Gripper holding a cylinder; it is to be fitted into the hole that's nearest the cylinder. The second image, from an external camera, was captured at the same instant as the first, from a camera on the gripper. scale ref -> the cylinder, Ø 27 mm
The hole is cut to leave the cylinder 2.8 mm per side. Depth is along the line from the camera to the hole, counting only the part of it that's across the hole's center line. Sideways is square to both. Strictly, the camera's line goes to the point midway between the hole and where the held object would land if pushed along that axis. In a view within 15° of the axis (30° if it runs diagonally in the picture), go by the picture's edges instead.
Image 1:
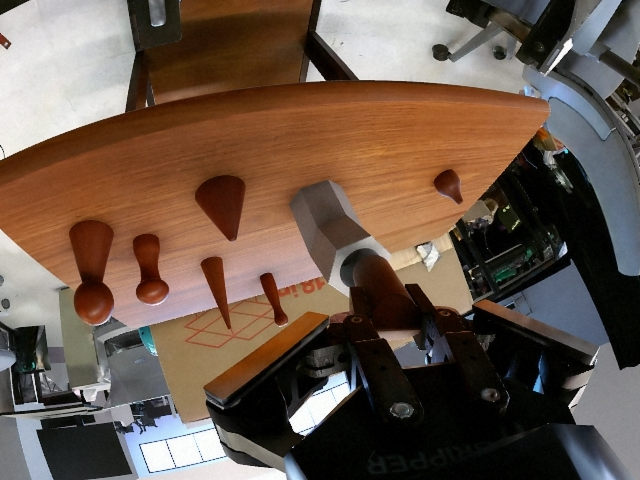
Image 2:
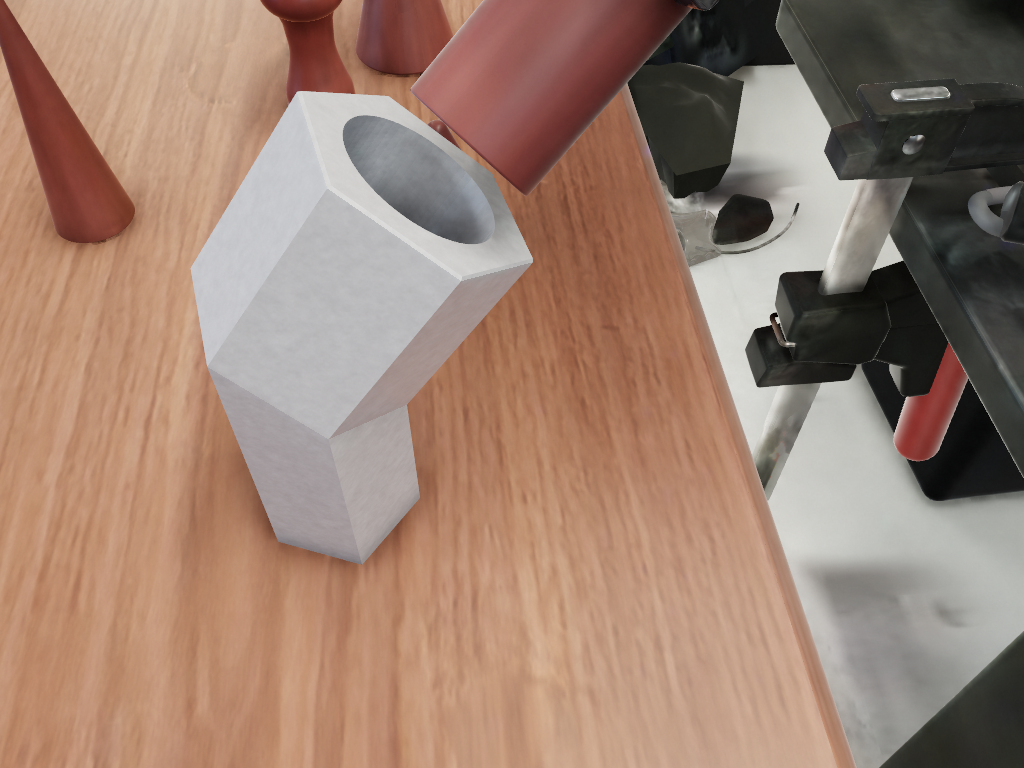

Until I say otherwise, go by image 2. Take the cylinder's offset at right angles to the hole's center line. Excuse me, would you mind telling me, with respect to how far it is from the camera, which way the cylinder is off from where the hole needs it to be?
Too near the camera
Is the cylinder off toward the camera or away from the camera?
toward the camera
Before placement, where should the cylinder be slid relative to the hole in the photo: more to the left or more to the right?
It should be slid more to the left.
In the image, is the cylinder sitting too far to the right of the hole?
Yes
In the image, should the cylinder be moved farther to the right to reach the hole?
No
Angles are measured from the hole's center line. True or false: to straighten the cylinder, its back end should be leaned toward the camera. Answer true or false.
true
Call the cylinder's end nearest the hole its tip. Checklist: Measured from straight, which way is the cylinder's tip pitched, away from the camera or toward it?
The tip is pitched 21° toward the camera.
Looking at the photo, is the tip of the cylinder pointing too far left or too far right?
It's pointing too far left.
